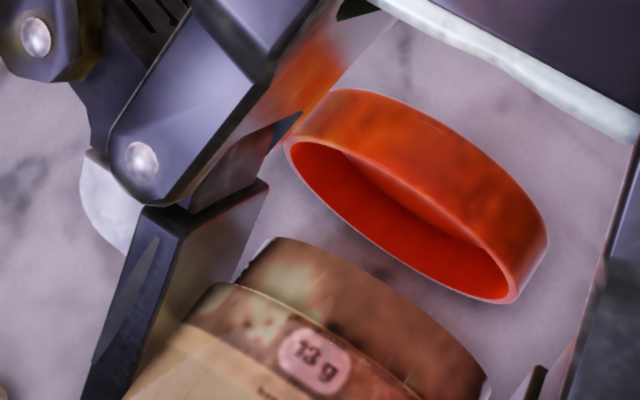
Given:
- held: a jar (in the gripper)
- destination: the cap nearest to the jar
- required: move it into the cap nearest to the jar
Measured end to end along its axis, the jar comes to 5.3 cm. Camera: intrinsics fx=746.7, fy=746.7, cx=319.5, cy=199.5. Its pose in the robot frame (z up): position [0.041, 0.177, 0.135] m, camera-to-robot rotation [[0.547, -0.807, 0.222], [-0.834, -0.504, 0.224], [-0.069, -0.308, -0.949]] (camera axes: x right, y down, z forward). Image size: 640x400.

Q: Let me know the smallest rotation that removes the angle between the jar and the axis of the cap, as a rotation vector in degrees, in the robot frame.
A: [0, -7, -1]

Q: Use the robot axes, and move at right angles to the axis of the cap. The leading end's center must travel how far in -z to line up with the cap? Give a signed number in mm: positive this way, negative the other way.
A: 1.1

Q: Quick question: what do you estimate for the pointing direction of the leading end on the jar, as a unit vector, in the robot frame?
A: [0.99, -0.01, -0.12]

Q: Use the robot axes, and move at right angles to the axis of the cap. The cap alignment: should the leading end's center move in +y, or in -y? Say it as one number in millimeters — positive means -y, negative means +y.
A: -5.6

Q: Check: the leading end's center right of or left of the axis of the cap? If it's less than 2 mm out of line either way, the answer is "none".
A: right

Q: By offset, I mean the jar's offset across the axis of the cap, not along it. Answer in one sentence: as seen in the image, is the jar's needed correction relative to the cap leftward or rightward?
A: Its needed correction is leftward.

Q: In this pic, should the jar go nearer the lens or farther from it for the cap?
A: Farther

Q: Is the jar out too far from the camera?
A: No

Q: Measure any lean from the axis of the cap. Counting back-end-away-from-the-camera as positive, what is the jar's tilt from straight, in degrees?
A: -7 degrees

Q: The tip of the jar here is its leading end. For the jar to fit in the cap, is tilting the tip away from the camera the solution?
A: No

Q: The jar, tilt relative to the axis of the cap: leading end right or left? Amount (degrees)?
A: 0°
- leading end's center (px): (371, 321)
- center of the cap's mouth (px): (394, 223)
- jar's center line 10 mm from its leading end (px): (334, 377)
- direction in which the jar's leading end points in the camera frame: [0.56, -0.76, 0.33]
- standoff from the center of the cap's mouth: 14.9 mm
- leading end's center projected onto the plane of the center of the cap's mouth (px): (425, 241)
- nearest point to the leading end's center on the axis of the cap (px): (340, 301)
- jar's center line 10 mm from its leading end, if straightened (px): (333, 377)
